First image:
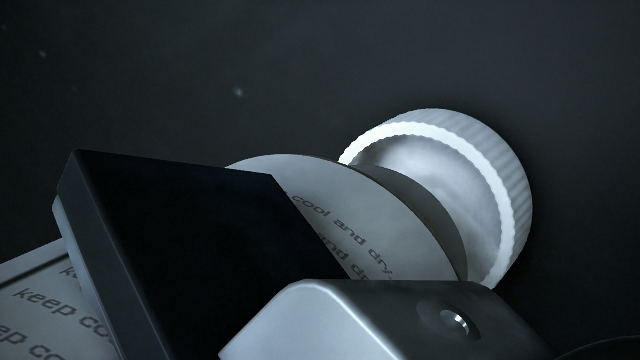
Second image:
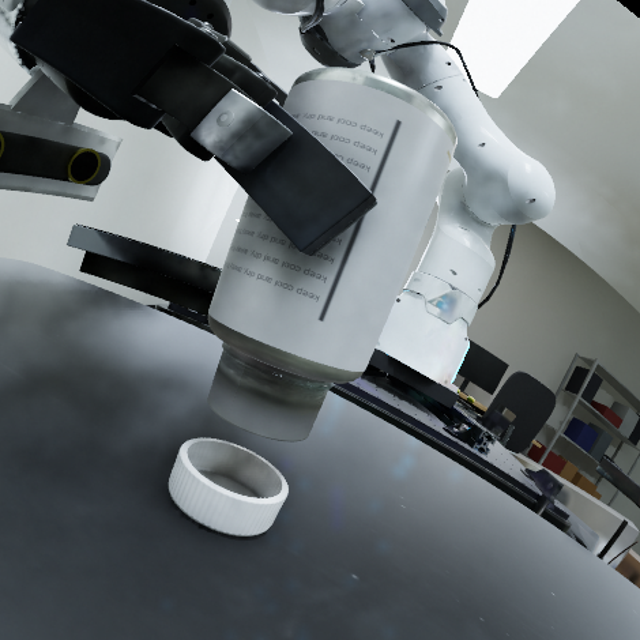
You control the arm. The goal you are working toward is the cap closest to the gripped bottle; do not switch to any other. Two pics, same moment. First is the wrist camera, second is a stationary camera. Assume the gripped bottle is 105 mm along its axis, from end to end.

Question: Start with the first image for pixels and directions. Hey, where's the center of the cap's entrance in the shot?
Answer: (414, 220)
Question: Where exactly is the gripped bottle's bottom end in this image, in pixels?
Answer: (369, 261)
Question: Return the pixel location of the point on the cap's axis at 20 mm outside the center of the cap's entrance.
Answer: (370, 256)
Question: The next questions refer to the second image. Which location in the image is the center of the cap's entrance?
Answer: (235, 467)
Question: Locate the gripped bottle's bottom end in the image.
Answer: (259, 414)
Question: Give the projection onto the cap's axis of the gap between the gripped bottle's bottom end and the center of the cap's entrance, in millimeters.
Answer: 20
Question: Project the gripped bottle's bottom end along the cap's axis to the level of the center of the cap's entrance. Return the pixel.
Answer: (235, 466)
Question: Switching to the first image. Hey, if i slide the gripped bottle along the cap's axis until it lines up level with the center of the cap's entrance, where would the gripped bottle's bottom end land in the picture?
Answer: (414, 223)
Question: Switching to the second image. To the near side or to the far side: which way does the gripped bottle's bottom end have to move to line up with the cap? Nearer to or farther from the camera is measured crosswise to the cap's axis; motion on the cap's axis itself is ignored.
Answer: near side
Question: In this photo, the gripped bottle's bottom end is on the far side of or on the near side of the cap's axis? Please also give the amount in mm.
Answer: 1 mm to the far side
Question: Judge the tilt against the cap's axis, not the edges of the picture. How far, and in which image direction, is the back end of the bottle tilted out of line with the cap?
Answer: 3° to the left
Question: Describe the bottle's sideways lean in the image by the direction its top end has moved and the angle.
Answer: Left, 3°
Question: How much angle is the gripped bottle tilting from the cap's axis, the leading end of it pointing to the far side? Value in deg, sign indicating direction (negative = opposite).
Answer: 3
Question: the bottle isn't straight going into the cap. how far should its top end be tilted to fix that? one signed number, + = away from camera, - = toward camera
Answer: +3°
